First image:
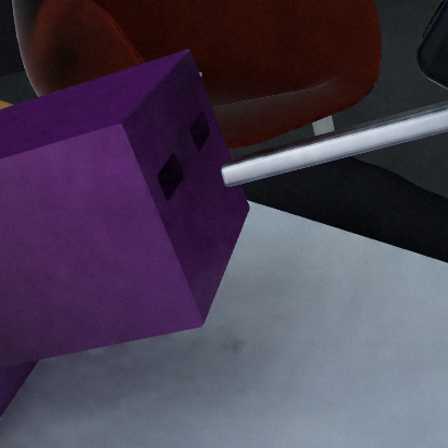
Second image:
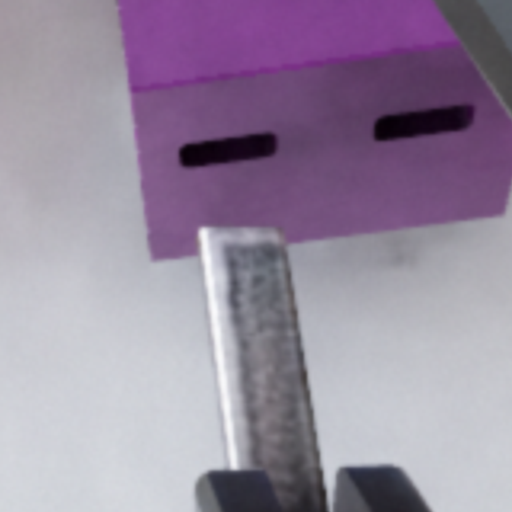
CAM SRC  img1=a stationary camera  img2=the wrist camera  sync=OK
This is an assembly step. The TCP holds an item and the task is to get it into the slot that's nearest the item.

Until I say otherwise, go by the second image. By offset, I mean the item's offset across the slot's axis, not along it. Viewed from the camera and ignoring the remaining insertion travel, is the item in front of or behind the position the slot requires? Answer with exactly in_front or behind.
behind
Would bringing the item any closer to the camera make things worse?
No
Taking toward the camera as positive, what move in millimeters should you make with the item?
2.1 mm
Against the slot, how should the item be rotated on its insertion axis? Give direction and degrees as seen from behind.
Anticlockwise 13°
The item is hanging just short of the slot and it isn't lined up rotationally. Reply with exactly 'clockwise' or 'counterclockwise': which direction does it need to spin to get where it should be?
counterclockwise
